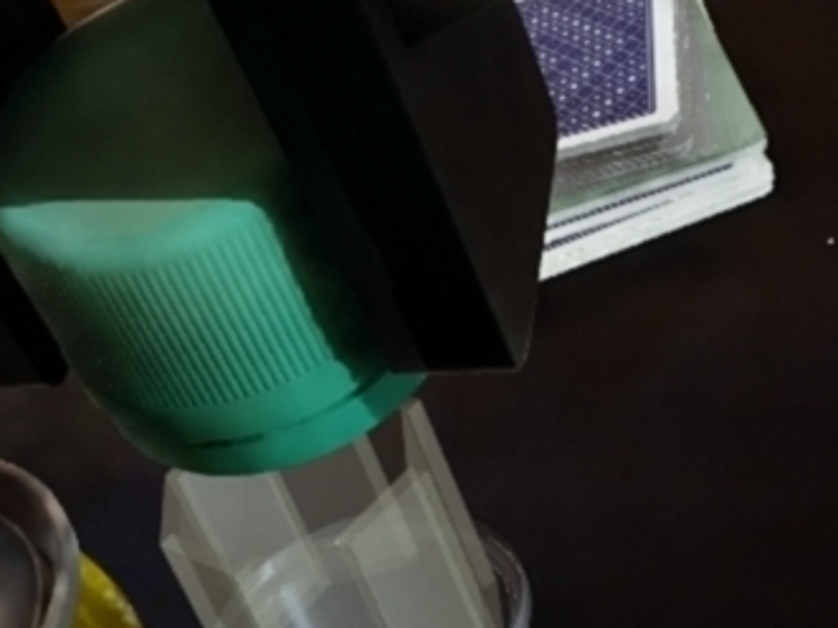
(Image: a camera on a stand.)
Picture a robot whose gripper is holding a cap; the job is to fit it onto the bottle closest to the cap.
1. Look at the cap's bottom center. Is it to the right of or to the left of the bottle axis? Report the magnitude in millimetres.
right, 3.3 mm
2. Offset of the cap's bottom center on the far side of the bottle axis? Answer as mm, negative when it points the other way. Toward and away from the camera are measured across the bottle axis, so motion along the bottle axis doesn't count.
-0.9
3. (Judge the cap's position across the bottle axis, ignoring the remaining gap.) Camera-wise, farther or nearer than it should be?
Nearer
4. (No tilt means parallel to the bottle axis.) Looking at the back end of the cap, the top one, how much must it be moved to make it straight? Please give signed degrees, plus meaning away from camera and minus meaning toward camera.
+13°
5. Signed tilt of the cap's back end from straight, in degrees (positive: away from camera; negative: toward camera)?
-13°
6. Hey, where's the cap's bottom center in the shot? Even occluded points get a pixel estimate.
(275, 326)
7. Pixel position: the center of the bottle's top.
(290, 472)
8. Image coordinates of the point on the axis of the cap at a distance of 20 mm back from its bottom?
(160, 113)
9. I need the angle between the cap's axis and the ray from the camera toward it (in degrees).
47 deg
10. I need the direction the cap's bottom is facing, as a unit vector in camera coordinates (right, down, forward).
[0.43, 0.64, 0.64]
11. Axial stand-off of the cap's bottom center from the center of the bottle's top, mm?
11.8 mm
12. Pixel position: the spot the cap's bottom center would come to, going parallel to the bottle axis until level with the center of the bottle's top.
(336, 459)
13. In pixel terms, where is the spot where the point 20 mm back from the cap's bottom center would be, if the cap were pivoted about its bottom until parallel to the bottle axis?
(159, 73)
